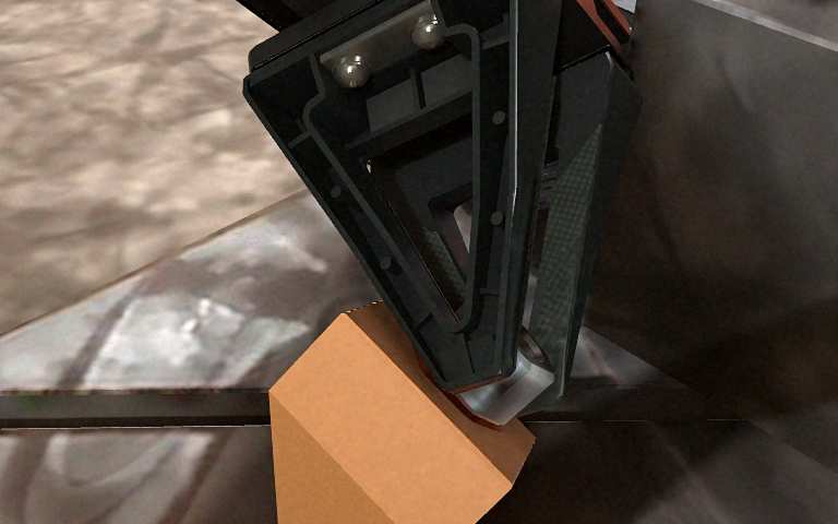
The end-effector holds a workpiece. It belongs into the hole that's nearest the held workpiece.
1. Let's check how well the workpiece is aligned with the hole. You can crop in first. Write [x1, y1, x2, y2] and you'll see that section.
[400, 330, 560, 490]
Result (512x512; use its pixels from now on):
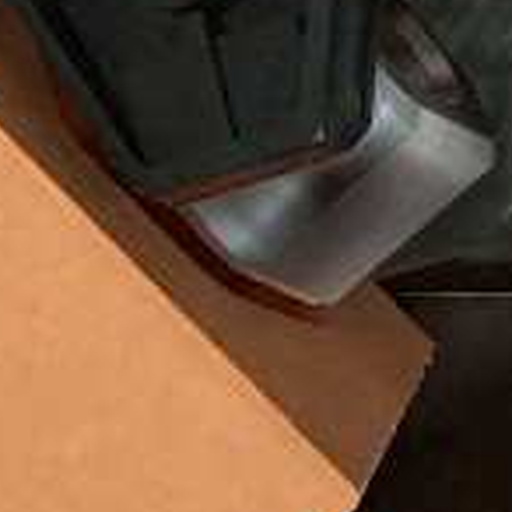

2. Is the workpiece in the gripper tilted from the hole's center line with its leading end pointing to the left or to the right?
Left

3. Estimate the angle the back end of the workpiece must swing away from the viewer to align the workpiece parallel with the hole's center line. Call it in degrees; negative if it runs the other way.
1

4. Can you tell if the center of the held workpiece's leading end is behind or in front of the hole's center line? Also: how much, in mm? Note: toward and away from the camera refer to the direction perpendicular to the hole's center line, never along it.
0 mm
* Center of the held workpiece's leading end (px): [198, 174]
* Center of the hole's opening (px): [181, 181]
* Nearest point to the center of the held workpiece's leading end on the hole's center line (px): [193, 169]
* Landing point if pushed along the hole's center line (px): [185, 186]
